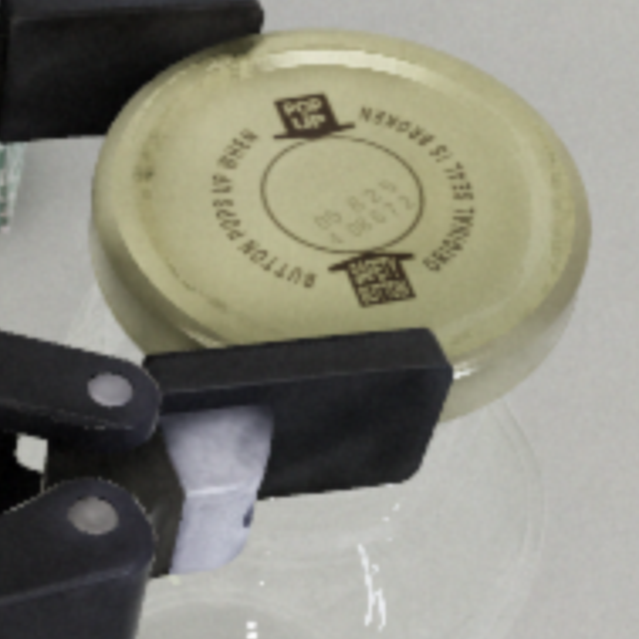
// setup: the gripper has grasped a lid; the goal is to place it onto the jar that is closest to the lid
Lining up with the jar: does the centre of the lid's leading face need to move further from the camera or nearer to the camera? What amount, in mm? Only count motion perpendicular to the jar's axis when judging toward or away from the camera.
Nearer, 6.7 mm
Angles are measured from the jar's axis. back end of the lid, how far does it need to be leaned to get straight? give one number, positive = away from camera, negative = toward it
-3°
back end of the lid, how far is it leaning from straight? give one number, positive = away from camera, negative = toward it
+3°
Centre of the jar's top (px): (290, 329)
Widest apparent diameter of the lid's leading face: 491 px
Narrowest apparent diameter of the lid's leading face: 356 px
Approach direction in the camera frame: [-0.02, 0.51, 0.86]
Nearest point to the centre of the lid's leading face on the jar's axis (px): (299, 277)
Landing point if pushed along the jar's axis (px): (324, 296)
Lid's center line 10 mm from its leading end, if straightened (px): (342, 194)
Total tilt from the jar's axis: 3°
